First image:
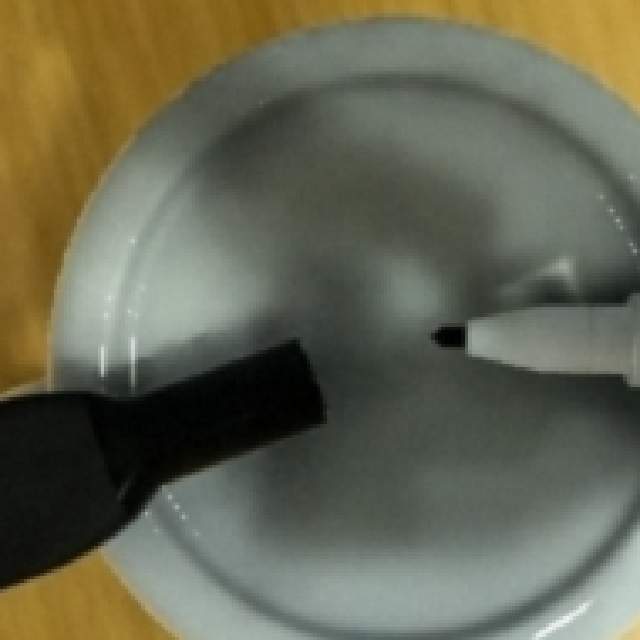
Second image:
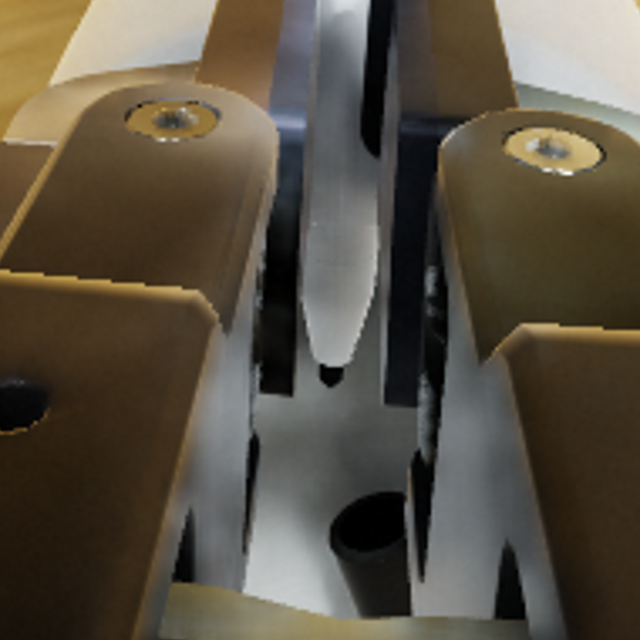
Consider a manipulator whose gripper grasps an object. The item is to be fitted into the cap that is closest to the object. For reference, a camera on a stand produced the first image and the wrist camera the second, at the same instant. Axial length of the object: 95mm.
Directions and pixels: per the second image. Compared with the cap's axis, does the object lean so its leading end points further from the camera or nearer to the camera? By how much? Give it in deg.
11° further

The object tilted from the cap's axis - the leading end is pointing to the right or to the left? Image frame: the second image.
left

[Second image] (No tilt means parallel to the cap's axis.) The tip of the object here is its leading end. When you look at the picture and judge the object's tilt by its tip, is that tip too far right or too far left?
The tip is too far left.

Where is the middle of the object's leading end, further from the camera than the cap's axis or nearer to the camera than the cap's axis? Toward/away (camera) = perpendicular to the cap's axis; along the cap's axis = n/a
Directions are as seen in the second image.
further

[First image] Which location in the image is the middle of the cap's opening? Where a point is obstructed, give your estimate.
(314, 379)

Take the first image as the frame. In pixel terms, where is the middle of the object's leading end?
(429, 336)

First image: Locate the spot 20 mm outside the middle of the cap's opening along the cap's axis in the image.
(493, 312)

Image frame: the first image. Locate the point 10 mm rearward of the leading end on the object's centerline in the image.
(522, 338)

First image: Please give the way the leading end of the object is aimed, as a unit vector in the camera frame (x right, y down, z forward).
[-0.99, -0.02, 0.11]

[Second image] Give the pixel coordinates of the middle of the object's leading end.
(329, 389)

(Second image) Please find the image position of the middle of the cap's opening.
(375, 524)

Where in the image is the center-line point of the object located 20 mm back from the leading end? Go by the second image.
(340, 212)

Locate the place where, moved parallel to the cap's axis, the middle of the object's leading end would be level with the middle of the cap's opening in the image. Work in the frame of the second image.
(373, 500)

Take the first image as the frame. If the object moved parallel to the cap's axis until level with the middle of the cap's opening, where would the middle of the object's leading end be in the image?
(315, 379)

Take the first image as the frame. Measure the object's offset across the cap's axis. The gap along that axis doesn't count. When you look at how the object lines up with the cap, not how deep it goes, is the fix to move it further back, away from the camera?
No

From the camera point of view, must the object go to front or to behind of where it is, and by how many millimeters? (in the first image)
To front, 3.6 mm

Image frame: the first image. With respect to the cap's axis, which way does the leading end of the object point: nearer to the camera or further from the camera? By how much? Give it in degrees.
8° further

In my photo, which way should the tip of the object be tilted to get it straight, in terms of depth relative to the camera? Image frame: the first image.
Toward the camera

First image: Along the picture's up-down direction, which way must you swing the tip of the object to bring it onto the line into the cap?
Downward

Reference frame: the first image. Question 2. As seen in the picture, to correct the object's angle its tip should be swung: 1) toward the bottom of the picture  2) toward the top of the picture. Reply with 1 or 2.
1
